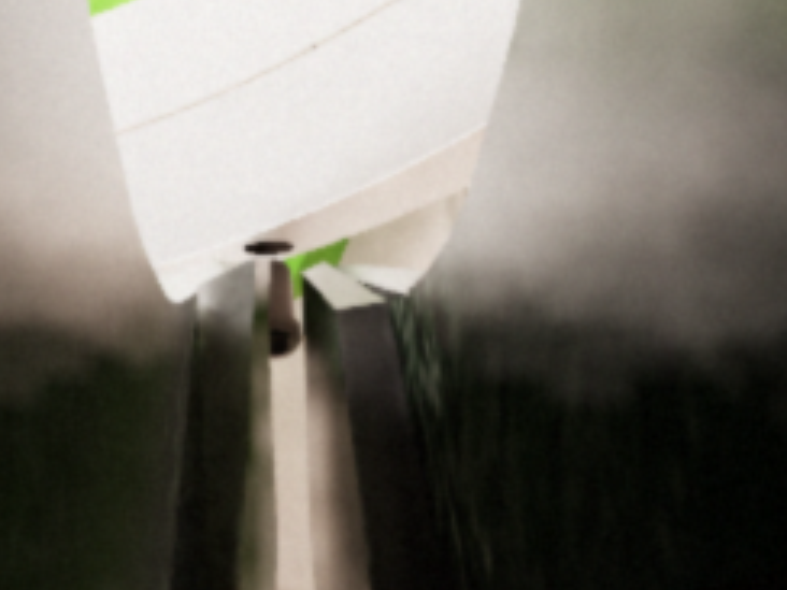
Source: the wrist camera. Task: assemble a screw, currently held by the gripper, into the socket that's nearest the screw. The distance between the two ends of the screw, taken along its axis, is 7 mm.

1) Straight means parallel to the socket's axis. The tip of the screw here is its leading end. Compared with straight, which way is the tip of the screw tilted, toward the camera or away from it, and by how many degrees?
Away from the camera, 22°
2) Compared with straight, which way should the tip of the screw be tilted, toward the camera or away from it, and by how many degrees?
Toward the camera, 22°
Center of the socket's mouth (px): (268, 248)
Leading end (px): (267, 273)
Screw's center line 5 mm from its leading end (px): (271, 323)
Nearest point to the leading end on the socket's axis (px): (270, 270)
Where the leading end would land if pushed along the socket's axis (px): (266, 250)
